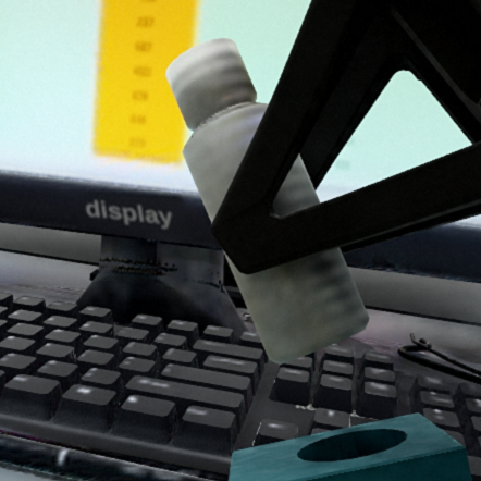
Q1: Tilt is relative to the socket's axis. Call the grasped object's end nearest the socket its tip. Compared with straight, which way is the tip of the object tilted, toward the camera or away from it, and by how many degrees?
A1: Toward the camera, 3°
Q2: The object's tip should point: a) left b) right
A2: a
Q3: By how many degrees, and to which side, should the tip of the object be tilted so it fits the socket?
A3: 10° to the left
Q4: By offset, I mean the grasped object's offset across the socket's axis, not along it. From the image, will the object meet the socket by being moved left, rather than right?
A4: No
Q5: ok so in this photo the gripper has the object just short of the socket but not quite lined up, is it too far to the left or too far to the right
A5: too far to the left
